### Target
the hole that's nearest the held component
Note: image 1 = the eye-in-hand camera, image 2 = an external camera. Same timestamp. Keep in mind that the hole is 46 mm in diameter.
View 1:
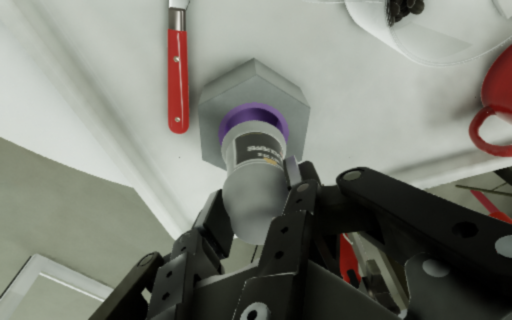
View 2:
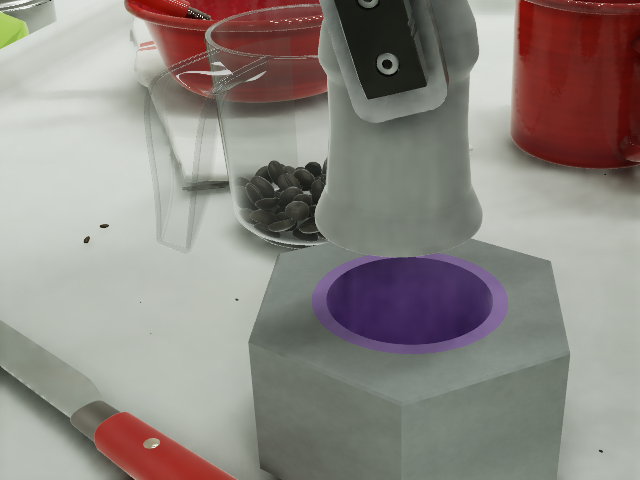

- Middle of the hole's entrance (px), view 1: [253, 135]
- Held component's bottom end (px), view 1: [253, 149]
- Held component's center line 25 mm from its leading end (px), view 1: [255, 170]
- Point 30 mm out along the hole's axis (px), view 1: [255, 157]
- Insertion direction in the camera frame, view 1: [-0.05, -0.57, 0.82]
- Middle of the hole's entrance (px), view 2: [408, 297]
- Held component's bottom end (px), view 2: [398, 219]
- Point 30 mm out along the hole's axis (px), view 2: [409, 199]
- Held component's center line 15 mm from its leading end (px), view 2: [398, 167]
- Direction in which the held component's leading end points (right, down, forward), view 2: [0.04, 0.89, 0.46]
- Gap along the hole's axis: 23.9 mm
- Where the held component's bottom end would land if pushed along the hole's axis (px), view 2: [398, 295]
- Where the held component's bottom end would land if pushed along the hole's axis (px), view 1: [252, 132]

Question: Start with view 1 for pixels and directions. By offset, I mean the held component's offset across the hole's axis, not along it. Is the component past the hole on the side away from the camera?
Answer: No

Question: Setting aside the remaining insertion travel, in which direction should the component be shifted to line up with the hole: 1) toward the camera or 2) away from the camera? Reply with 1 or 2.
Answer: 2

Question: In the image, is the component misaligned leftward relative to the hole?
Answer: Yes

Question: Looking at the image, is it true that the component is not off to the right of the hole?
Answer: Yes

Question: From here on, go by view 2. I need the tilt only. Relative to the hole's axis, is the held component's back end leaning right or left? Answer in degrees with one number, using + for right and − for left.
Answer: 0

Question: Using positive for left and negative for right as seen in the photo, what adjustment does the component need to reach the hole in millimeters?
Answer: -3.0 mm
